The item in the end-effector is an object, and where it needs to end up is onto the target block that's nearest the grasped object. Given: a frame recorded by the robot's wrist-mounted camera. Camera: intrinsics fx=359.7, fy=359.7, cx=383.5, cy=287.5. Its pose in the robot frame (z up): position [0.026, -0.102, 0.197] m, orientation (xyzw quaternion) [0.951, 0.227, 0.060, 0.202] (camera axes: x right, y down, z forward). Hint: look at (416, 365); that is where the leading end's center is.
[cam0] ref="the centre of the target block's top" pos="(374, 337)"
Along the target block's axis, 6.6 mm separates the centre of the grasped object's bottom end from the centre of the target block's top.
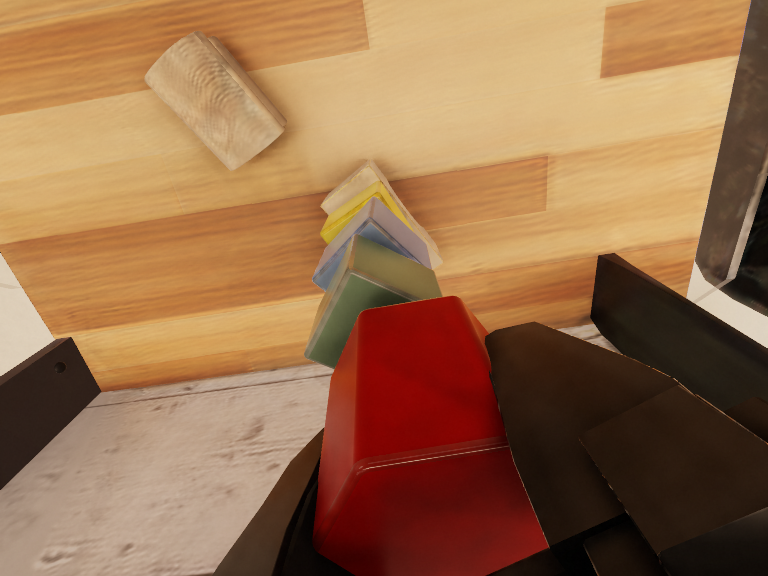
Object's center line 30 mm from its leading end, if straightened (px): (435, 470)
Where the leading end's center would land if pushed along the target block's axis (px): (414, 350)

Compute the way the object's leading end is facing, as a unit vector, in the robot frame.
[-0.06, 0.02, -1.00]

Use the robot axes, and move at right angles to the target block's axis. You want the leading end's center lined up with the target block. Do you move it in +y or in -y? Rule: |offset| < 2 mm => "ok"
ok

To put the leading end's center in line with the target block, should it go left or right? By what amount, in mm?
Left, 10.0 mm

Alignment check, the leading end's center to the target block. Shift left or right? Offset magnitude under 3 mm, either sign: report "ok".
Left

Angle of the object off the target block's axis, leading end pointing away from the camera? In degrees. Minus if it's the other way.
-3

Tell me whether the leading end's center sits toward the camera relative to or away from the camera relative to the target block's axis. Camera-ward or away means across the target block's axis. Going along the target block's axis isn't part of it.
Away

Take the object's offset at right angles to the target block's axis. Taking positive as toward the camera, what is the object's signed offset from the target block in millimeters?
-5.0 mm

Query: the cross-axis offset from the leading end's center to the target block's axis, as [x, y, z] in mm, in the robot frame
[-11.1, -1.1, 0.0]

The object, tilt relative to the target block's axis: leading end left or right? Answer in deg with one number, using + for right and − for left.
-2

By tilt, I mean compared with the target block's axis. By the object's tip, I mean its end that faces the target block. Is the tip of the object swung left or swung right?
It's swung left.
